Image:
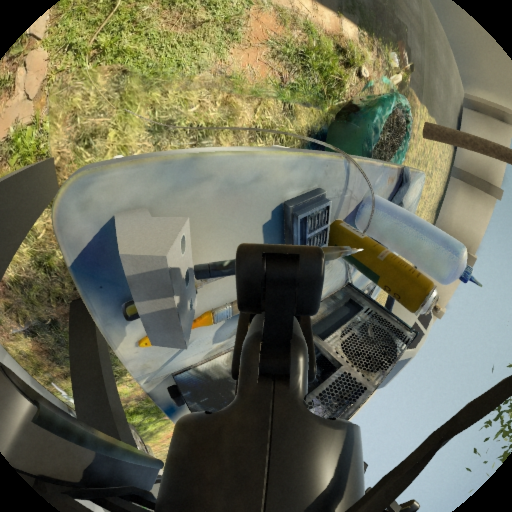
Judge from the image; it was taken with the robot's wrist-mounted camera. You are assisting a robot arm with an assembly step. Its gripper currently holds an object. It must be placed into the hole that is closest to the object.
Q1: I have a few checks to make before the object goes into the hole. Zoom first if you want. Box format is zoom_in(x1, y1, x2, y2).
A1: zoom_in(150, 230, 250, 330)
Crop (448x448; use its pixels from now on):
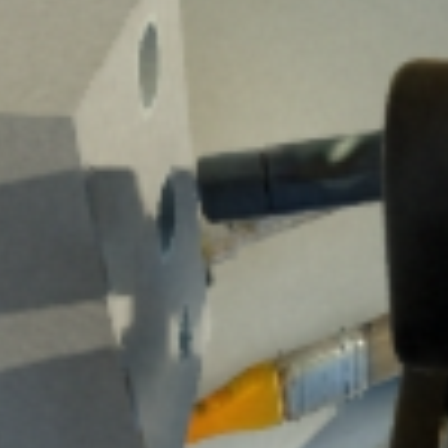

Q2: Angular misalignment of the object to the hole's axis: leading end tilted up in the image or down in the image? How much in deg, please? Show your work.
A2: Leading end at [199, 190]
30 mm back along its center line: [376, 166]
If it were straight, that would be at [378, 198]
The difference has a component of 32.3 px up in the image
At about 6.03 px/mm, that's 32.3 / 6.03 = 5.4 mm
Its rear end leans asin(5.4 / 30) = 10° that way, so its leading end points down in the image
So: down, 10°
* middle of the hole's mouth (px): [167, 214]
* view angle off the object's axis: 83°
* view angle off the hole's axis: 77°
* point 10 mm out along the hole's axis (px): [224, 217]
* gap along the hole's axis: 5.9 mm
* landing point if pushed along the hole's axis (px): [164, 189]
